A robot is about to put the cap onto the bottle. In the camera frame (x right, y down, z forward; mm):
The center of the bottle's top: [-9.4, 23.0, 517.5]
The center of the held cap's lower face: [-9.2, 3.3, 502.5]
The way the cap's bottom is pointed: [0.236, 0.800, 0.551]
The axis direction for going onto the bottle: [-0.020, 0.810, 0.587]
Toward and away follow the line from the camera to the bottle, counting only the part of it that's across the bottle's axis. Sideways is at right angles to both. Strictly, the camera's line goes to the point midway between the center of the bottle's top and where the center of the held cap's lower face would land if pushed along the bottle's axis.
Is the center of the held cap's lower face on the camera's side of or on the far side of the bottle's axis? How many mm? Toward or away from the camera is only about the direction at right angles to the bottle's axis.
0.5 mm to the camera's side
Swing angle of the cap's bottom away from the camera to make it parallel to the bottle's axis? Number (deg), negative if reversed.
1
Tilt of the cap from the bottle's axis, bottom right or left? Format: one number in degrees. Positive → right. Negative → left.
15
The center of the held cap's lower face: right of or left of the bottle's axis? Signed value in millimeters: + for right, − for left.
-0.4
